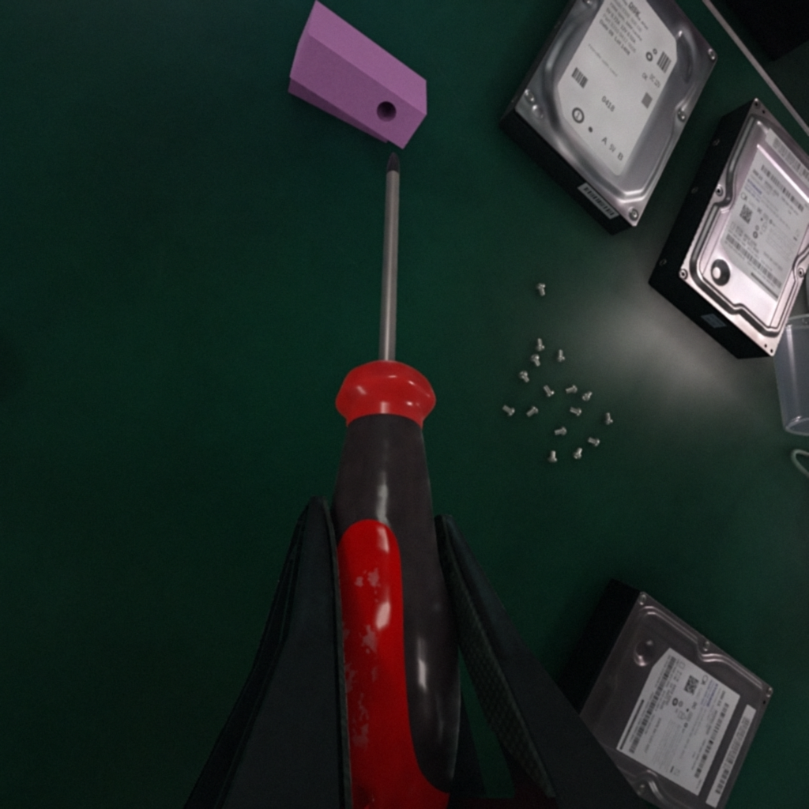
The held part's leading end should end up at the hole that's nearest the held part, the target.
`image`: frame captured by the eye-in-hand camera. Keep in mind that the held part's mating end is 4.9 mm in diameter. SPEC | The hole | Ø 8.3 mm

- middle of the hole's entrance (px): (386, 111)

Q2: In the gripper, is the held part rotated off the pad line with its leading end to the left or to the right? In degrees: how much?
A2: right, 1°

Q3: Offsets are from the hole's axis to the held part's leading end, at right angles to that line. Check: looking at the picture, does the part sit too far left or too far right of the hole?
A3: Too far right
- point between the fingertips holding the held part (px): (374, 522)

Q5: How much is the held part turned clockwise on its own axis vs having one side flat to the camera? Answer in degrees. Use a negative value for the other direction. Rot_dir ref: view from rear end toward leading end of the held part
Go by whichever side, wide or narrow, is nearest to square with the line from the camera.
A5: +30

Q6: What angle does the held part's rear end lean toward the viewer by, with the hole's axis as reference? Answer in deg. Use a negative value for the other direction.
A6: -1
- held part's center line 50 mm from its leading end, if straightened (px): (389, 242)
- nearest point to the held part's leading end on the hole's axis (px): (384, 152)
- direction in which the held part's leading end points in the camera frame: [0.02, -0.87, 0.50]
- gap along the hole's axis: 28.6 mm
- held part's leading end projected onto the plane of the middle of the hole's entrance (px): (395, 112)
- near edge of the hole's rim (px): (386, 101)
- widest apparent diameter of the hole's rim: 21 px
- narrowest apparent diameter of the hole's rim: 19 px
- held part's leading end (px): (393, 153)
